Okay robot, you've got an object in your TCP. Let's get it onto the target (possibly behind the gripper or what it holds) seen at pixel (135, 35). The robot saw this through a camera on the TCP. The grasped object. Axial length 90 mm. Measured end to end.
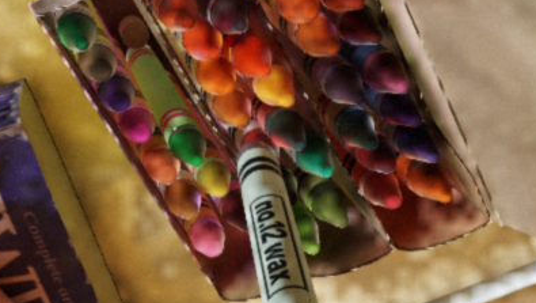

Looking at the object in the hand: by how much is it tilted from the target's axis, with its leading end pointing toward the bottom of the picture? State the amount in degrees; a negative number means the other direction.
-3
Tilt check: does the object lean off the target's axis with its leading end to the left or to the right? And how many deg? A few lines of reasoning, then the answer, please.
Leading end at [256, 159]
50 mm back along its center line: [286, 289]
If it were straight, that would be at [332, 268]
The difference has a component of 45.1 px to the left
At about 6.52 px/mm, that's 45.1 / 6.52 = 6.9 mm
Its tail end leans asin(6.9 / 50) = 8° that way, so its leading end points to the right
So: Right, 8°
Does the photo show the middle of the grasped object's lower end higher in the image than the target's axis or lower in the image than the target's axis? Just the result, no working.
Lower
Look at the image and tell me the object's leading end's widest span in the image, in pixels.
40 px
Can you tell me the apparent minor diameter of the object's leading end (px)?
37 px
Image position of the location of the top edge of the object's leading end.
[255, 140]
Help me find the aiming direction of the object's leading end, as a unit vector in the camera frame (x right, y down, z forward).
[-0.15, -0.51, 0.84]
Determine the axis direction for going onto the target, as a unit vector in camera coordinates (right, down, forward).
[-0.29, -0.45, 0.85]
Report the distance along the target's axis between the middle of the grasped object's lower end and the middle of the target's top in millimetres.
Can't tell exactly from nearly end-on: about 82 to 112 mm. A side view would settle it.
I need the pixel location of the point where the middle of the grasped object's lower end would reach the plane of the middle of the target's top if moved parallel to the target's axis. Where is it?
[175, 43]
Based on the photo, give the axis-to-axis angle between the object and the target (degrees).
9°
